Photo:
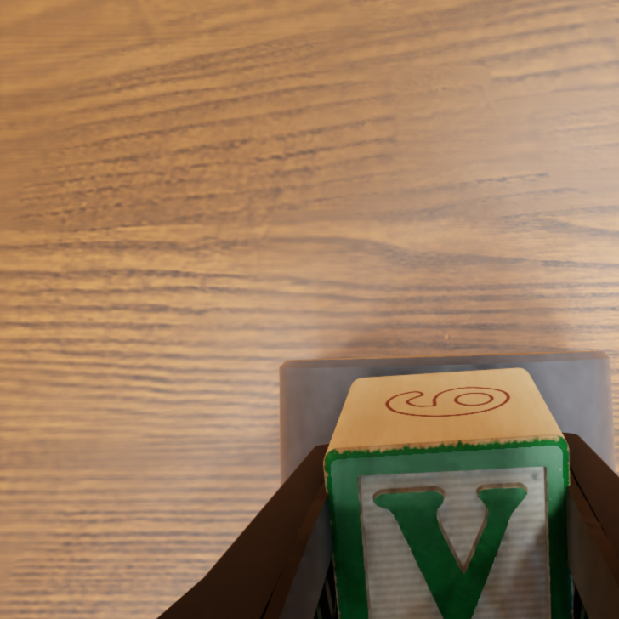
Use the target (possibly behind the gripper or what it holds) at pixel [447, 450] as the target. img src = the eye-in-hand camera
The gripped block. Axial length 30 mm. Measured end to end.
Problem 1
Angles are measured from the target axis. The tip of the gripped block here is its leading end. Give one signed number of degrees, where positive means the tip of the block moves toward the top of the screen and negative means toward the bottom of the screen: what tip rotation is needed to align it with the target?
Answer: -15
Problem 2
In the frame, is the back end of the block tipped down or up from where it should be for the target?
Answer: down
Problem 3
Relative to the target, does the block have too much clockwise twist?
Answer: No.
